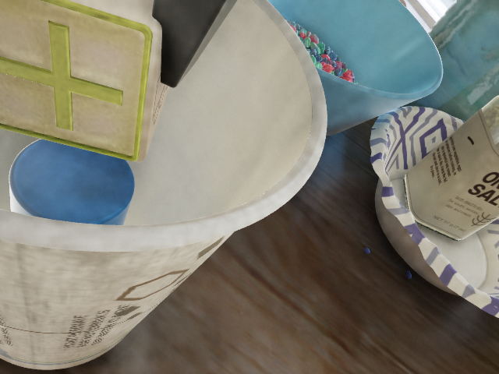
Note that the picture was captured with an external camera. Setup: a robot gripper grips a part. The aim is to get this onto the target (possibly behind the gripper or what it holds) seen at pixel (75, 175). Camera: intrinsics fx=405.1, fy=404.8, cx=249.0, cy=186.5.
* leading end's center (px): (91, 100)
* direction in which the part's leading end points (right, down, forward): [-0.30, 0.62, 0.73]
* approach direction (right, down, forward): [-0.39, 0.58, 0.71]
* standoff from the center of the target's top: 24.9 mm
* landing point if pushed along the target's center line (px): (80, 171)
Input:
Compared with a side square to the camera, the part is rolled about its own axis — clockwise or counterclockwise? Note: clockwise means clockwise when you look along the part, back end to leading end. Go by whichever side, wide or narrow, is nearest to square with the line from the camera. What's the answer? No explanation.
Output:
clockwise
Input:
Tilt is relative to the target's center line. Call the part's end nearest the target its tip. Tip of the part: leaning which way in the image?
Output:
Right
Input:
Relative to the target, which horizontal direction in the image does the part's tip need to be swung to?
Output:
Left
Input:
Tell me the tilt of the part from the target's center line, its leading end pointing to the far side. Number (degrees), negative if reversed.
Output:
-2
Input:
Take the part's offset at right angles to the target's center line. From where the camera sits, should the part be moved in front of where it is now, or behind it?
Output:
in front
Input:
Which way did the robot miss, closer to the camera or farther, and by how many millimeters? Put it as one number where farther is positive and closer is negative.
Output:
+1.7 mm
